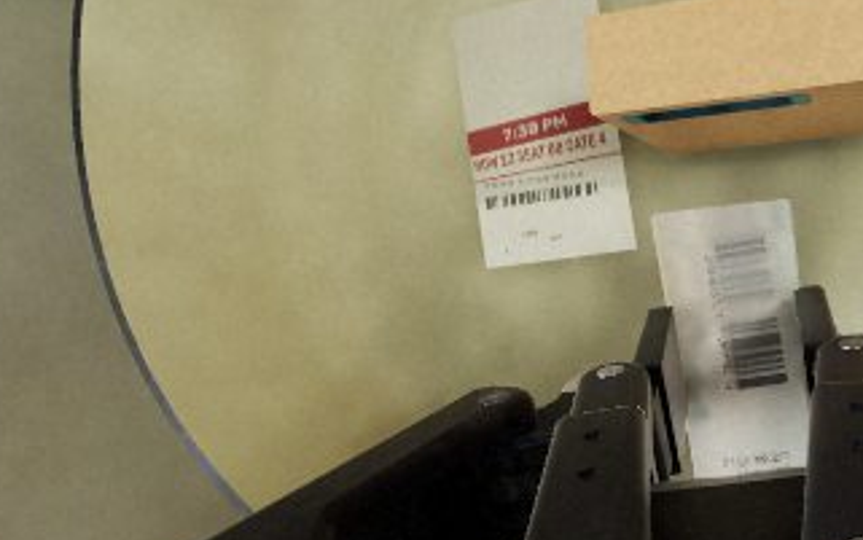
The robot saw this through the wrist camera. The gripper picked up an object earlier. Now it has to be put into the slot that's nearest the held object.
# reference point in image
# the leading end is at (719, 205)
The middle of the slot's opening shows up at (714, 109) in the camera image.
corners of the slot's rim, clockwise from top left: (634, 115), (789, 95), (794, 104), (647, 122)
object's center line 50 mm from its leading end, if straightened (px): (731, 432)

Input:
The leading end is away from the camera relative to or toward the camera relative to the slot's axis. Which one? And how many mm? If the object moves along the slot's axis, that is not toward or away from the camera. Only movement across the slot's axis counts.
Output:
Hard to tell from this view: somewhere between 14.0 mm toward and 3.0 mm toward. I'd look again from closer, or from another side.
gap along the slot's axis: 23.0 mm
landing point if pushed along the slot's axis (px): (713, 99)

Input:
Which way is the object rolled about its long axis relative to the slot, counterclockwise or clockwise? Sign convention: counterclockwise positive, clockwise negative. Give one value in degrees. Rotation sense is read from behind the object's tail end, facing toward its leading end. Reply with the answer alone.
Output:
-10
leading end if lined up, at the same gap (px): (719, 209)

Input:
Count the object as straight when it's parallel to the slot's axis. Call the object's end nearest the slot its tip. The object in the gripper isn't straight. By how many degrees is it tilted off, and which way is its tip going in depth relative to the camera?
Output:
6°, tip toward the camera

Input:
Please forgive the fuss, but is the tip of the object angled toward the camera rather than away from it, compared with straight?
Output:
Yes

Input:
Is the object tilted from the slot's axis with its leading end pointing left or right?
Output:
left

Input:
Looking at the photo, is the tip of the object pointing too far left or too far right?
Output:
It's pointing too far left.

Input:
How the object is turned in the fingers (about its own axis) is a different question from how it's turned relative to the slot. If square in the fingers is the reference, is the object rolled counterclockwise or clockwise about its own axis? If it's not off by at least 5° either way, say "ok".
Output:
ok
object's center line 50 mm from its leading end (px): (746, 425)
